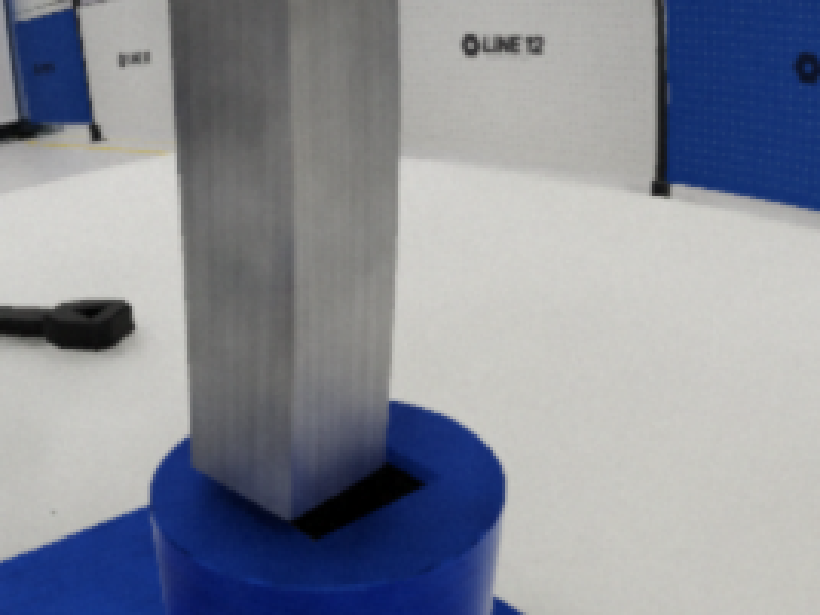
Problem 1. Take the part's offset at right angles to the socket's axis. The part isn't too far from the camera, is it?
No, it isn't.
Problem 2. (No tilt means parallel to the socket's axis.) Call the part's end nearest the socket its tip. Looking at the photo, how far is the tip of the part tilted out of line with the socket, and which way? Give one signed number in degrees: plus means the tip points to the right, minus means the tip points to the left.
-3.7°
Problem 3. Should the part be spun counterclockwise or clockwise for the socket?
Clockwise
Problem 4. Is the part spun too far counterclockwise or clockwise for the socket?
Counterclockwise
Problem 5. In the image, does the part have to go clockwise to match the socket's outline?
Yes.
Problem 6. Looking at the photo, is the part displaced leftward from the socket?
Yes
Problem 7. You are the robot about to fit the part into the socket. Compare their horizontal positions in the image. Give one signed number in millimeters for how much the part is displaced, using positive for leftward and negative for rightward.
+3.9 mm
